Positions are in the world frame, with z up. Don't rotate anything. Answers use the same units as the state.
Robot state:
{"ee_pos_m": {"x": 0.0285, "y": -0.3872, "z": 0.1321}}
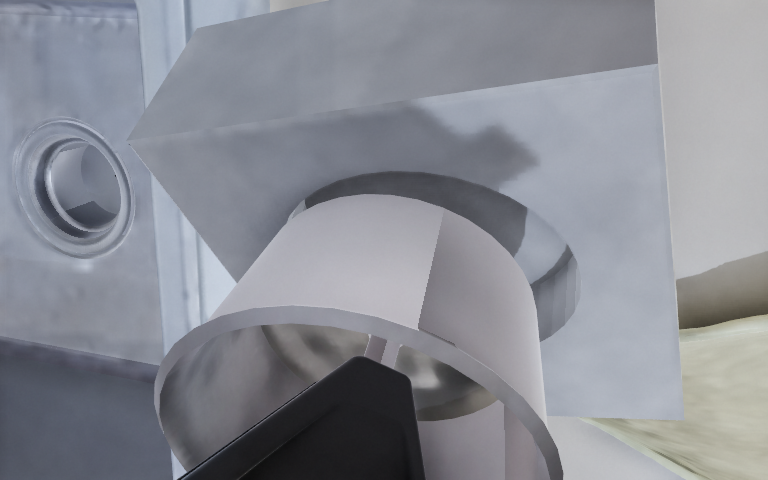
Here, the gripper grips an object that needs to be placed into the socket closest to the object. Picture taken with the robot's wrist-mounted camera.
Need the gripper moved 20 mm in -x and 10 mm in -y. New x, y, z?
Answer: {"x": 0.0085, "y": -0.3972, "z": 0.1321}
